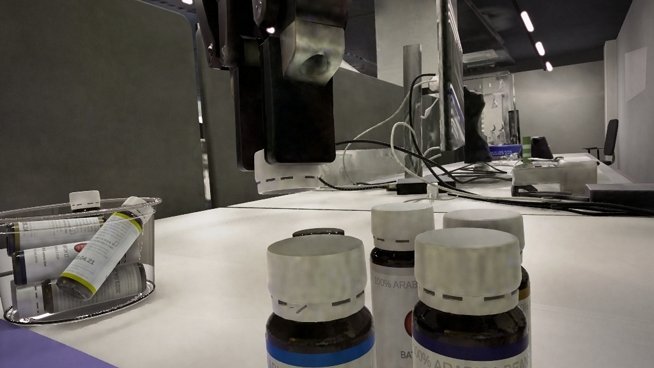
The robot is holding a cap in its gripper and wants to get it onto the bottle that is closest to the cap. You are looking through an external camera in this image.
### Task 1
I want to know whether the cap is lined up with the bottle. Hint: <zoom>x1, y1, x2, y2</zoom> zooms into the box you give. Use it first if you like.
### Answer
<zoom>180, 150, 390, 360</zoom>
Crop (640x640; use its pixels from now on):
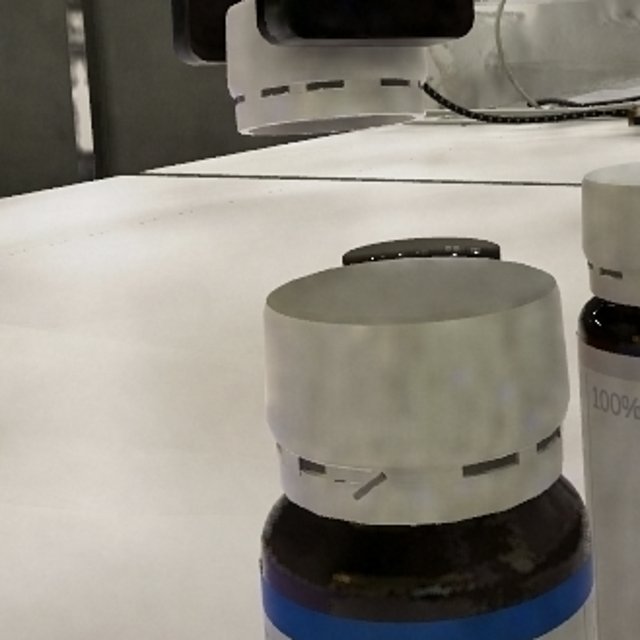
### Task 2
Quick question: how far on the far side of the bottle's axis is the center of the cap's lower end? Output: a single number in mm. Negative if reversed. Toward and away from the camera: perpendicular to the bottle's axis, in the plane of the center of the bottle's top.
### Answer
-4.9
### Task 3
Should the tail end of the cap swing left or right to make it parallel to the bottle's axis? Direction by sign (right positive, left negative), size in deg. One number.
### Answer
1
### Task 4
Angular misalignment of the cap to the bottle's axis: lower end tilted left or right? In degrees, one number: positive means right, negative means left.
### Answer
1
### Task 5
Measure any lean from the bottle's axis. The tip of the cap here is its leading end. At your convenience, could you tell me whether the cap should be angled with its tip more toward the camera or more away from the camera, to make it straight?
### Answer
Away
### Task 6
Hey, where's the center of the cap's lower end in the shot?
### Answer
(332, 125)
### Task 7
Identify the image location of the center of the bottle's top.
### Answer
(421, 251)
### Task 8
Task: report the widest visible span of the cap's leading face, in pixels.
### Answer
188 px
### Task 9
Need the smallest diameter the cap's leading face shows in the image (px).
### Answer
16 px
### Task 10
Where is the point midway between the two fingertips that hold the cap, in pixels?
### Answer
(313, 52)
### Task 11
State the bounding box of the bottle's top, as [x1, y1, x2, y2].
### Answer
[342, 236, 499, 268]
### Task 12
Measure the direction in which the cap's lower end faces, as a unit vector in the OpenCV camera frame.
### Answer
[0.09, 0.99, -0.09]
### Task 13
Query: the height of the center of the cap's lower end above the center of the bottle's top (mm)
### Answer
15.6 mm
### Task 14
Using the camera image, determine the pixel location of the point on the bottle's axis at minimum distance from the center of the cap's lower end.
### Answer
(413, 116)
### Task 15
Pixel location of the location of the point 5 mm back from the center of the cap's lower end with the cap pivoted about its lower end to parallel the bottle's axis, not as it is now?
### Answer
(329, 79)
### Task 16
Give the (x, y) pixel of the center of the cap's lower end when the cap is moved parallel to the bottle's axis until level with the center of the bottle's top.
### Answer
(341, 265)
